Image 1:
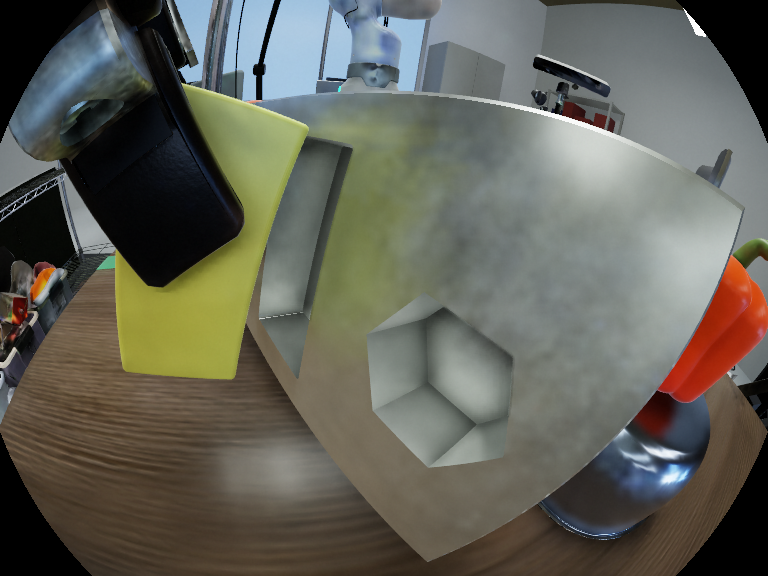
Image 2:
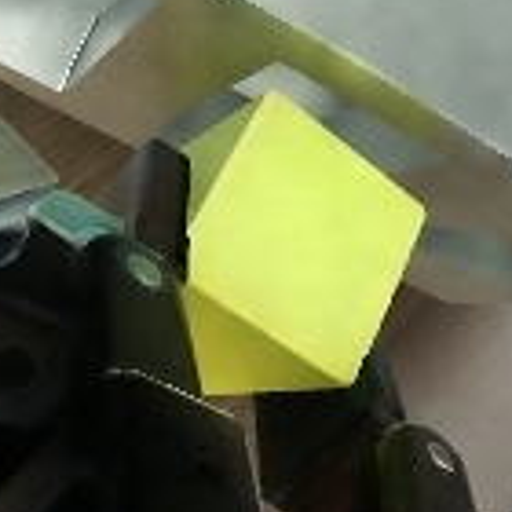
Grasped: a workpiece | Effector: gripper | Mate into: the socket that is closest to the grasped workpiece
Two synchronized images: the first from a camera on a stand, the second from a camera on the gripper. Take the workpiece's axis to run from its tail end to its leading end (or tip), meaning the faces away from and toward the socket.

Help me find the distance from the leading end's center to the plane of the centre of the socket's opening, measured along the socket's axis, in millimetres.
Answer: 10.4

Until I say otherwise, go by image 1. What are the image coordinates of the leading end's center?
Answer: (250, 247)

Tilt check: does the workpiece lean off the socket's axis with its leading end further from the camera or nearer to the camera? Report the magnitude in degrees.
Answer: 5.6° nearer

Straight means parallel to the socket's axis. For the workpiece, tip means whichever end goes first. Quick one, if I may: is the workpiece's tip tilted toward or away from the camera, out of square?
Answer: Toward

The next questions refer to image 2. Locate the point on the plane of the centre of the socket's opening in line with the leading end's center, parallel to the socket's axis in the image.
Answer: (274, 140)

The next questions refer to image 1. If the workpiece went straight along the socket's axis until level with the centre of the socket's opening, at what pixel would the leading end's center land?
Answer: (288, 246)

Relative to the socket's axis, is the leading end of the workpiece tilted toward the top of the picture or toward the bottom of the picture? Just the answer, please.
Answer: down

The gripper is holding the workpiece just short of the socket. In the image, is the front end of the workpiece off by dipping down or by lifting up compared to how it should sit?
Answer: down

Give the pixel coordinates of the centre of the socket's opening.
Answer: (288, 256)

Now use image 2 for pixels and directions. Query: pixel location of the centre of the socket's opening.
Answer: (275, 145)

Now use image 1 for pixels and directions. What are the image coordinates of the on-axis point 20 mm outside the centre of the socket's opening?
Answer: (212, 259)

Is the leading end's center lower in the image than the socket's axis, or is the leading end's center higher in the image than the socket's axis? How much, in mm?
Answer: 2.4 mm higher

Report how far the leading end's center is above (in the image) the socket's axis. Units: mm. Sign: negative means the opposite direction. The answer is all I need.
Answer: 2.4

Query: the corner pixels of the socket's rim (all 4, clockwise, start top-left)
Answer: (291, 133), (354, 144), (298, 380), (258, 317)

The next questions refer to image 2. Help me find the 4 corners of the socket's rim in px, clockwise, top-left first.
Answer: (143, 135), (278, 61), (450, 160), (273, 200)

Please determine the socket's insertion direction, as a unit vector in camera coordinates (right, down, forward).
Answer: [0.34, -0.90, 0.29]

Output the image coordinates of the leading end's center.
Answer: (252, 196)

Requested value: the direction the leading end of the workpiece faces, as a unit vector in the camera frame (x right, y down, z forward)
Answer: [0.40, -0.79, 0.47]

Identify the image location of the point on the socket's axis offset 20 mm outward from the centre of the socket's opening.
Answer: (233, 252)

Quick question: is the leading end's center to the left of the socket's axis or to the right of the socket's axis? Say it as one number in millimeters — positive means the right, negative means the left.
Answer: -0.5
